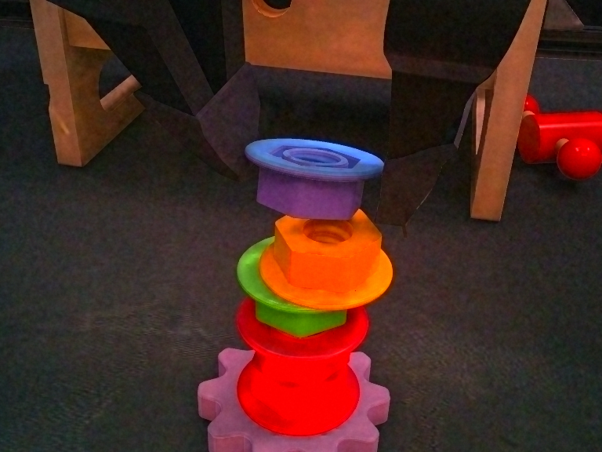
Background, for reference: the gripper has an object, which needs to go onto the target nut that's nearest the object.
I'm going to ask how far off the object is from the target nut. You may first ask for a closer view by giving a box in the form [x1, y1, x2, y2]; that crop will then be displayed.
[200, 90, 420, 310]
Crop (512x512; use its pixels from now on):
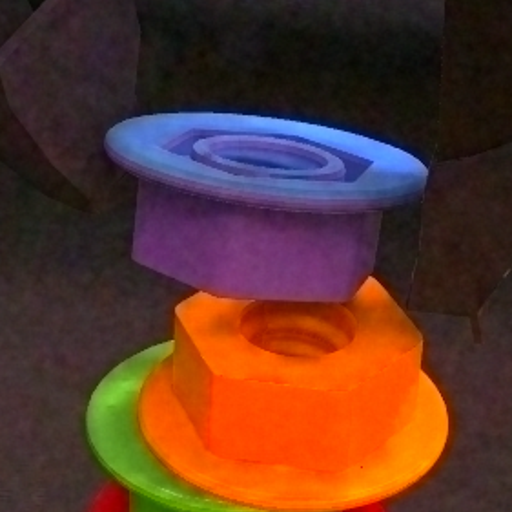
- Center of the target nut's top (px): (297, 321)
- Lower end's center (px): (254, 264)
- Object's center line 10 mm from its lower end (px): (265, 174)
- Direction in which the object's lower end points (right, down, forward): [-0.12, 0.94, 0.32]
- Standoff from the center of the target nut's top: 4.4 mm
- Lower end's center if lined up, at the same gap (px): (300, 286)
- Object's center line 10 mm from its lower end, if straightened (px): (257, 181)

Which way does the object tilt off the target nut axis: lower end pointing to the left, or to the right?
Left

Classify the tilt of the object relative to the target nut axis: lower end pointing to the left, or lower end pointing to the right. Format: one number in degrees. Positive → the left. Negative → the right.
4.4

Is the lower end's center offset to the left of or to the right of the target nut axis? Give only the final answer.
Left

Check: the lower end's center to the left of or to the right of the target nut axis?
Left

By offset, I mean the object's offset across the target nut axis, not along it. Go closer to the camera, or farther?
Closer.

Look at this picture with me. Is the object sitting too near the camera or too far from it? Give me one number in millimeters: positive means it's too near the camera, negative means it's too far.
-4.0 mm

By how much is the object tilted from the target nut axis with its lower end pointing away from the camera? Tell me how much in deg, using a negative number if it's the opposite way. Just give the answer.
-13.2
